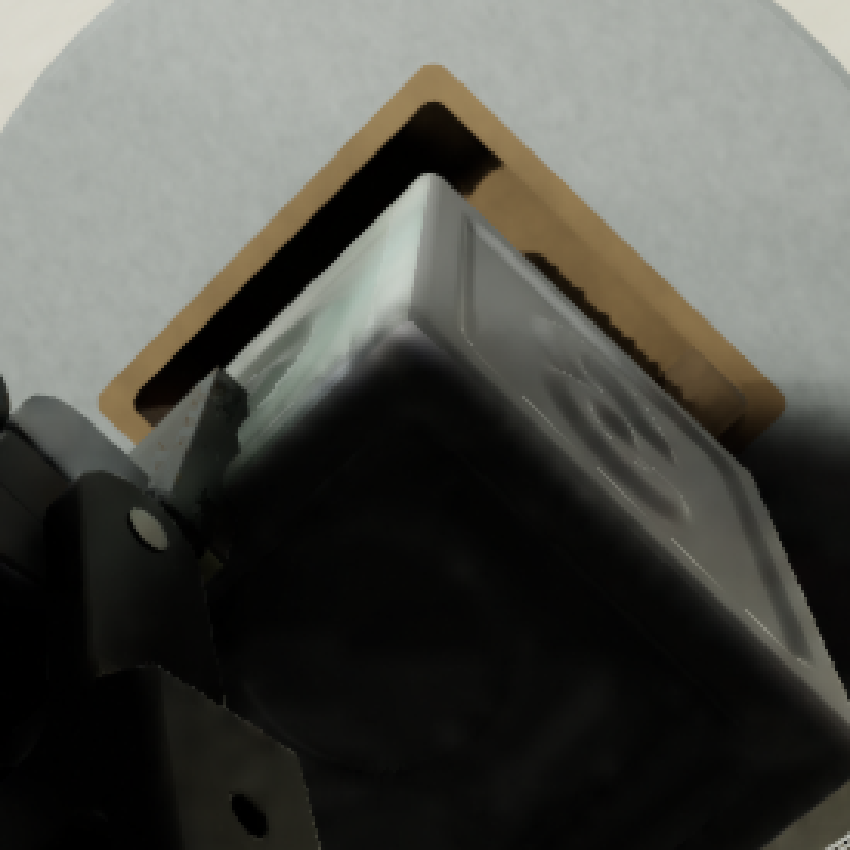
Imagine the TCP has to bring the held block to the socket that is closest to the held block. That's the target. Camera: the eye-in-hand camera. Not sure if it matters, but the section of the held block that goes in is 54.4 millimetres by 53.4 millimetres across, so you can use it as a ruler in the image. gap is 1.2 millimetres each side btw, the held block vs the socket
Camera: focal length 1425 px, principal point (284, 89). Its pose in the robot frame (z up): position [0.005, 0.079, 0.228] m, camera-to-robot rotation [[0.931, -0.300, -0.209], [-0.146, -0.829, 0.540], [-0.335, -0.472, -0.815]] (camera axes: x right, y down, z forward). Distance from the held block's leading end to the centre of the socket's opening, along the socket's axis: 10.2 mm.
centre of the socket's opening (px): (433, 403)
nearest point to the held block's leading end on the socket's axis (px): (434, 432)
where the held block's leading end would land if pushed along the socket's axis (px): (431, 439)

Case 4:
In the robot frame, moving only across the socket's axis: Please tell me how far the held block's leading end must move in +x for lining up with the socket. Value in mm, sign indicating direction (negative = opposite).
+2

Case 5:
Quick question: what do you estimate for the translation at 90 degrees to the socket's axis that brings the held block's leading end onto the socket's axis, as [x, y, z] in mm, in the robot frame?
[1.7, 3.6, 2.7]

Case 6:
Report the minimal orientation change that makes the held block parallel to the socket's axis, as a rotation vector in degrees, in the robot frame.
[-2, 2, 2]

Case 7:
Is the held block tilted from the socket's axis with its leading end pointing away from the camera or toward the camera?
toward

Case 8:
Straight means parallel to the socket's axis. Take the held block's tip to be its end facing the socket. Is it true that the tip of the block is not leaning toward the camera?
No

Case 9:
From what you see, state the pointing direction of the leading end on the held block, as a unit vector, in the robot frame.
[-0.03, 0.65, -0.76]

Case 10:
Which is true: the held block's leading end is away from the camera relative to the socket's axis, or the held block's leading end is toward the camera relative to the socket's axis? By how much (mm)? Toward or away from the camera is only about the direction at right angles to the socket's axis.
away, 5 mm

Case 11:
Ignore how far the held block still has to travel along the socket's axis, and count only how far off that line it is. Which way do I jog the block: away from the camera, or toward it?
toward
